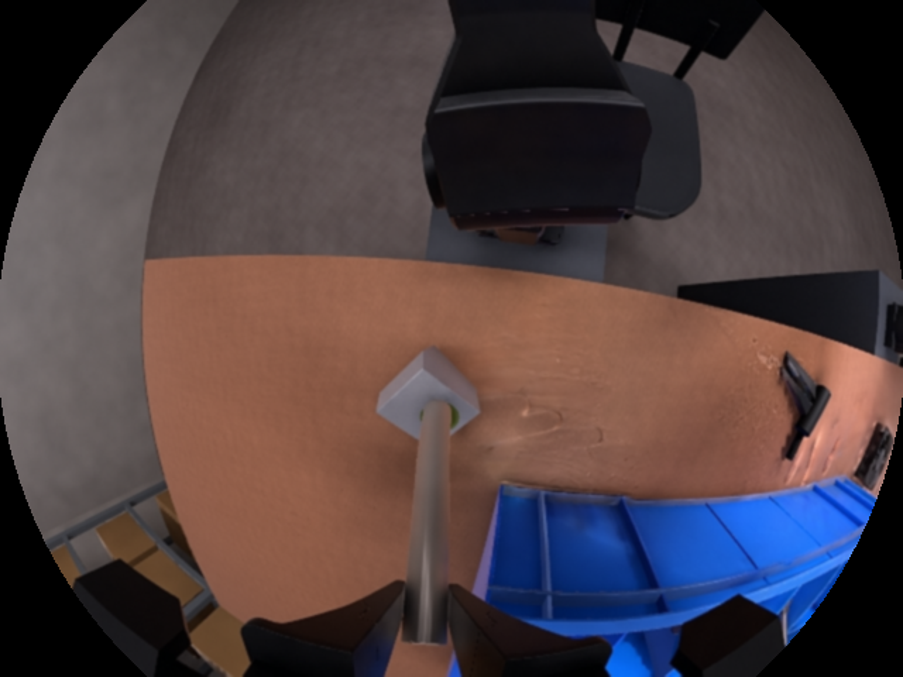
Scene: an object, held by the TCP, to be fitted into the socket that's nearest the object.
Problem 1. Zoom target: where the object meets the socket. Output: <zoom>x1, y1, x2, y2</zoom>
<zoom>340, 350, 520, 530</zoom>
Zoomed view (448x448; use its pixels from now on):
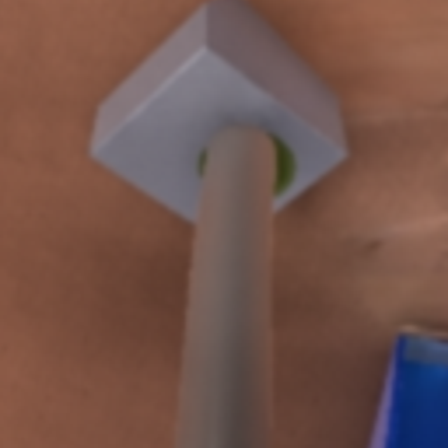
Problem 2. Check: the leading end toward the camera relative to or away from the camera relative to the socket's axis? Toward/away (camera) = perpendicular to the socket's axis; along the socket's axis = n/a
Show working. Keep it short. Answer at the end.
Leading end at (241, 146), socket at (247, 168)
Gap along the axis ≈ 7.6 mm
Pushed straight in, it lands at (241, 128)
Its miss has a component of 40.3 px toward the camera
Scale that way ≈ 2.79 px/mm
Offset = 40.3 / 2.79 = 14.4 mm
So: Toward
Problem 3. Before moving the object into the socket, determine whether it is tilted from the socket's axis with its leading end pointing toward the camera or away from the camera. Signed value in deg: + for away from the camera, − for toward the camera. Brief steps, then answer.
Leading end at (241, 146)
50 mm back along its center line: (231, 305)
If it were straight, that would be at (248, 290)
The difference has a component of 16.3 px away from the camera
At about 2.9 px/mm, that's 16.3 / 2.9 = 5.6 mm
Its back end leans asin(5.6 / 50) = 6° that way, so its leading end points toward the camera
So: -6
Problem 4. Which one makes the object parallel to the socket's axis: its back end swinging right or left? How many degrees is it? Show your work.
Leading end at (241, 146)
50 mm back along its center line: (231, 305)
If it were straight, that would be at (248, 290)
The difference has a component of 18.2 px left
At about 4.64 px/mm, that's 18.2 / 4.64 = 3.9 mm
Its back end leans asin(3.9 / 50) = 4° that way, so its leading end points right
So: 4° right
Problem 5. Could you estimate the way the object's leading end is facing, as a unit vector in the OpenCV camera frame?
[0.01, -0.54, 0.84]
